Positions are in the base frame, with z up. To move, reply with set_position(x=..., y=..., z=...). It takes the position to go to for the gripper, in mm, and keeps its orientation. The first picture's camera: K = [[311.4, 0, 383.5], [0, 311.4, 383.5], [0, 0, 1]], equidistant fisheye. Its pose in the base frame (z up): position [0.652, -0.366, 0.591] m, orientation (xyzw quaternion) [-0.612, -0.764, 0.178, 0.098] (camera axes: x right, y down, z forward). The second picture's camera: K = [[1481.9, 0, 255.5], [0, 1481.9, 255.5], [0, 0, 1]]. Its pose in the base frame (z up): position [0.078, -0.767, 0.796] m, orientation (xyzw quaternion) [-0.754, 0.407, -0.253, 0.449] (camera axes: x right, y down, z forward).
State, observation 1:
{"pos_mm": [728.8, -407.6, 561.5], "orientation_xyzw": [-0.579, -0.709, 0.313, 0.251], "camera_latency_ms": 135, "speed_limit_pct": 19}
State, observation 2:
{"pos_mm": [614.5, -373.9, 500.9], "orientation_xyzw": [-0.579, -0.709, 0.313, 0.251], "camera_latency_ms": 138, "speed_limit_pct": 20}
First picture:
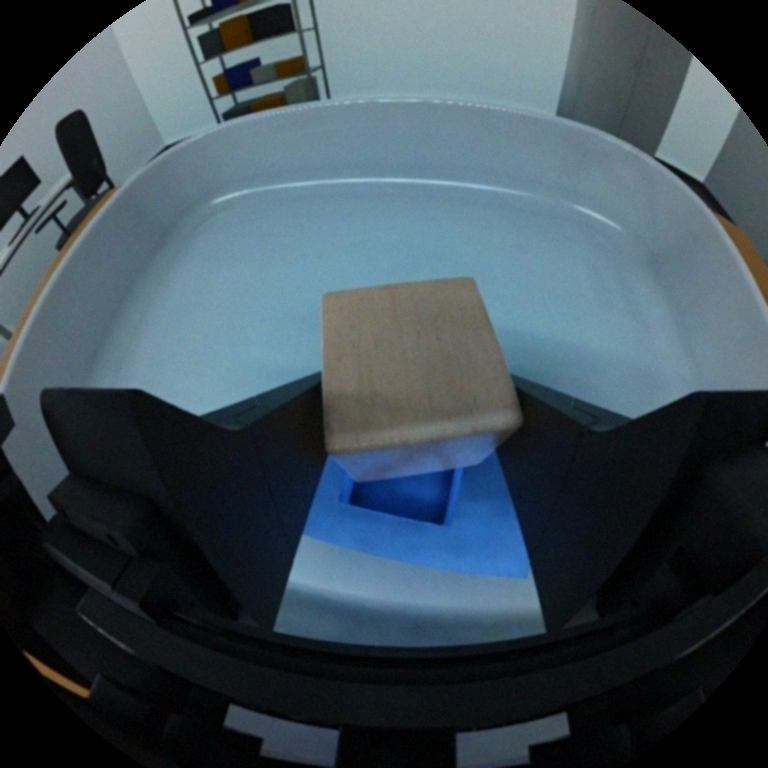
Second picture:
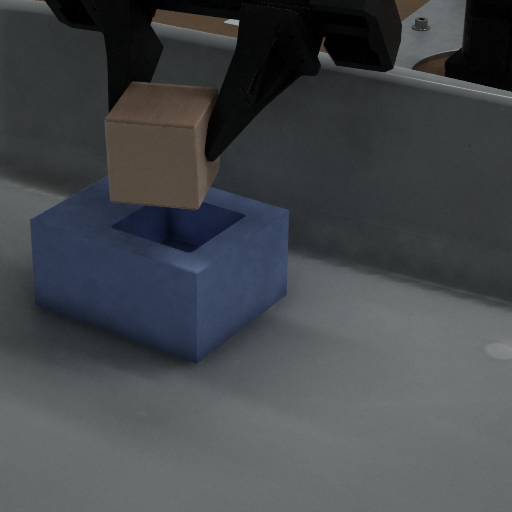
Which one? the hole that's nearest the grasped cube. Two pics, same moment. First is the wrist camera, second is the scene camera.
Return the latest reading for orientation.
[-0.579, -0.709, 0.313, 0.251]

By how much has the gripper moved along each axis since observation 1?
[-114.3, 33.7, -60.6]
